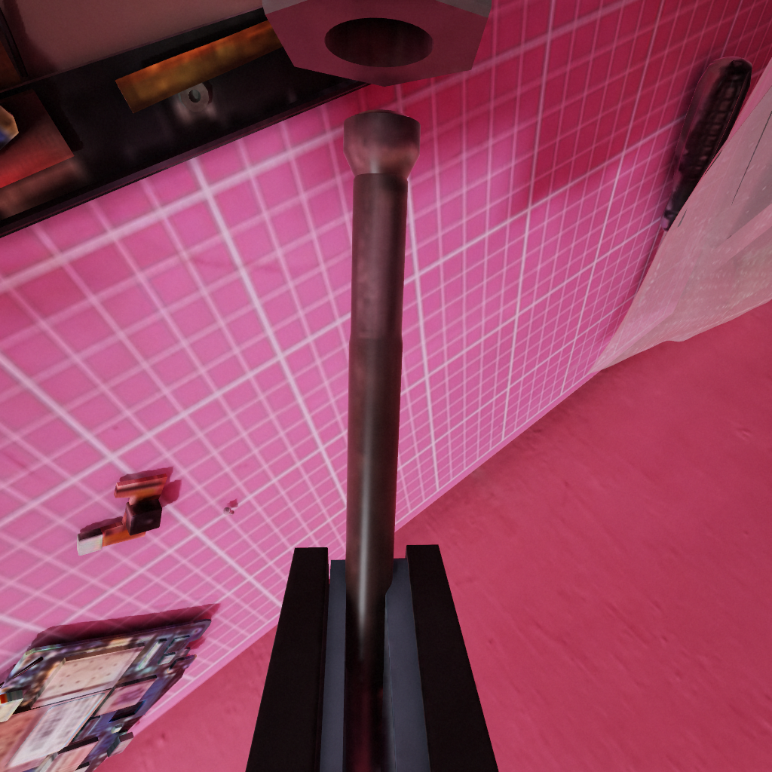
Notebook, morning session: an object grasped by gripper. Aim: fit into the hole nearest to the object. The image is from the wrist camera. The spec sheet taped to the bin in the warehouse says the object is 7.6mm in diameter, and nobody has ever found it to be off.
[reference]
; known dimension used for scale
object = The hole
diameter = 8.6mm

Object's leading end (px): [382, 118]
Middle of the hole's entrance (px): [379, 45]
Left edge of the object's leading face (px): [343, 116]
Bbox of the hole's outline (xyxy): [324, 17, 434, 67]
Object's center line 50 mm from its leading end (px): [369, 568]
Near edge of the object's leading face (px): [383, 104]
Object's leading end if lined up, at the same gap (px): [378, 83]
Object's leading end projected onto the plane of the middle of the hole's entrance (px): [383, 87]
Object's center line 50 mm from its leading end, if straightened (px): [370, 565]
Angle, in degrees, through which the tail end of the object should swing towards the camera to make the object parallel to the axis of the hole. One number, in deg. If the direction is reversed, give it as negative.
-0.8
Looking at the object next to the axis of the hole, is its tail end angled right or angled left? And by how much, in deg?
Left, 0.1°
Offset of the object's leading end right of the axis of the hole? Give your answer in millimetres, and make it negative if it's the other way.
0
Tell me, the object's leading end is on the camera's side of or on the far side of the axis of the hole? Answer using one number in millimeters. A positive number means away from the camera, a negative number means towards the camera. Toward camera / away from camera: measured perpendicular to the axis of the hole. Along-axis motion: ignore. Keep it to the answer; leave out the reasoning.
9
